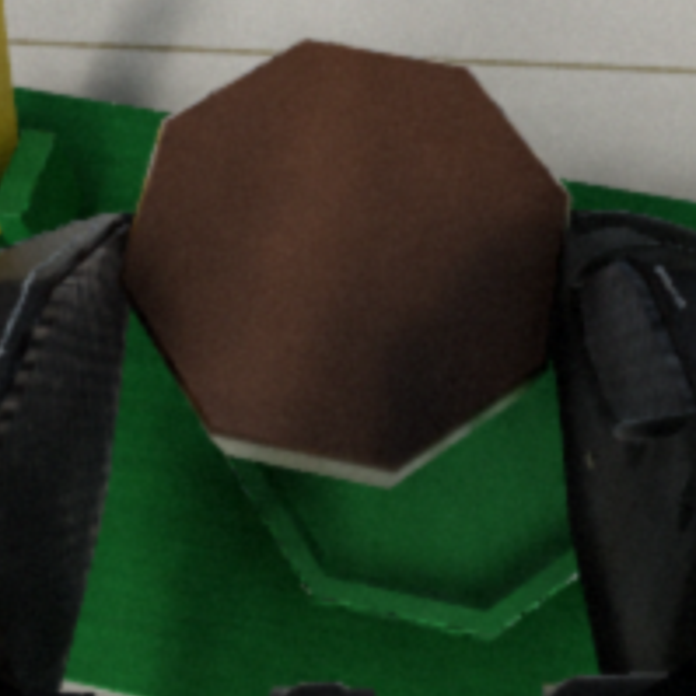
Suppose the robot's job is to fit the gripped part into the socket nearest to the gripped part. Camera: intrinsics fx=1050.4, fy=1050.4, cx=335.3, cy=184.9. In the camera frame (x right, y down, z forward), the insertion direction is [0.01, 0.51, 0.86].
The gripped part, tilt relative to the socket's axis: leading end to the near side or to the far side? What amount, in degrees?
Far side, 10°
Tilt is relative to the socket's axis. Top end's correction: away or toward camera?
away
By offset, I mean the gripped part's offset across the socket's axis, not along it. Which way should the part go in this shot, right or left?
It should go right.
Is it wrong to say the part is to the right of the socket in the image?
Yes
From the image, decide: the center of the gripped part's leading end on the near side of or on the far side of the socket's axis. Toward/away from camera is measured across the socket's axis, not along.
Far side
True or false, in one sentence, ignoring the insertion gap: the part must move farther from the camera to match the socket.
False, it must not move farther from the camera.
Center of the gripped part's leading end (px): [346, 283]
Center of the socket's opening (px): [436, 407]
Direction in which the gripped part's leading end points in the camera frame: [0.01, 0.35, 0.94]
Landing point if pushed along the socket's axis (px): [347, 361]
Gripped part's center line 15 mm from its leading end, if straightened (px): [345, 222]
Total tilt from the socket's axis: 10°
